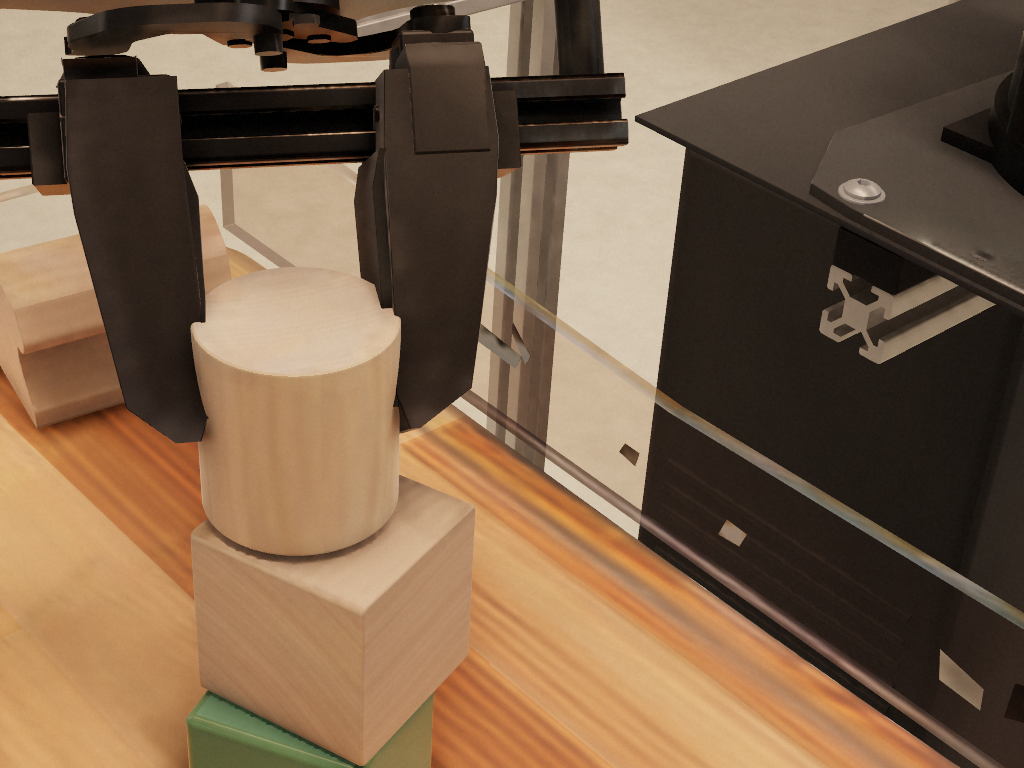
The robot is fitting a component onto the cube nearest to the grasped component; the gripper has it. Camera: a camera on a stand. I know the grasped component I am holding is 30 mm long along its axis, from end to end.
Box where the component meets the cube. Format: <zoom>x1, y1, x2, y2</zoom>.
<zoom>20, 168, 620, 768</zoom>
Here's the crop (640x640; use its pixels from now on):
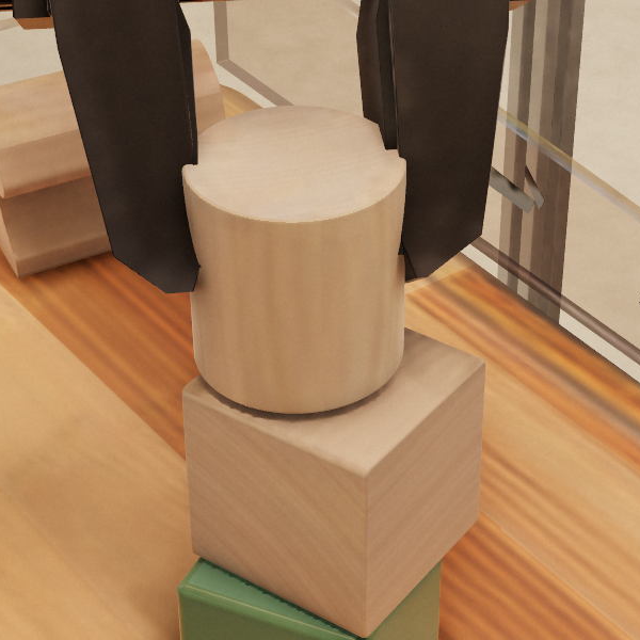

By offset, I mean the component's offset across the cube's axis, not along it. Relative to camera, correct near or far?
Near

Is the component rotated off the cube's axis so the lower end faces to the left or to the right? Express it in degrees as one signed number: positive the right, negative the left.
0

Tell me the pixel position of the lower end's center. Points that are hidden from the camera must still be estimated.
[299, 349]

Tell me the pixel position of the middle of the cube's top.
[336, 372]

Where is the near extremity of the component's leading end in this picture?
[299, 415]

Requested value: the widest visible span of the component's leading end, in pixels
209

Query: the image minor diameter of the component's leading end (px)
127

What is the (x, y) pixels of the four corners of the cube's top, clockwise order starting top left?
[178, 387], [310, 284], [488, 356], [366, 473]

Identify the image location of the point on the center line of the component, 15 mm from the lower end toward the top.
[297, 257]

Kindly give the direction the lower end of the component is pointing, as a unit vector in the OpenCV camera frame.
[-0.05, 0.83, 0.55]

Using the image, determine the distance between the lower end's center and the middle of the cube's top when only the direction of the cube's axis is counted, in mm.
1.2

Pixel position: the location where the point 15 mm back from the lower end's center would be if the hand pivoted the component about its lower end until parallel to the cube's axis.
[298, 257]

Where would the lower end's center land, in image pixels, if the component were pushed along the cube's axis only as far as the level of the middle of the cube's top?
[299, 356]

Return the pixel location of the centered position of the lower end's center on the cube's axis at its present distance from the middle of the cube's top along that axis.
[336, 364]

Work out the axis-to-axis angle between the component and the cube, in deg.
1
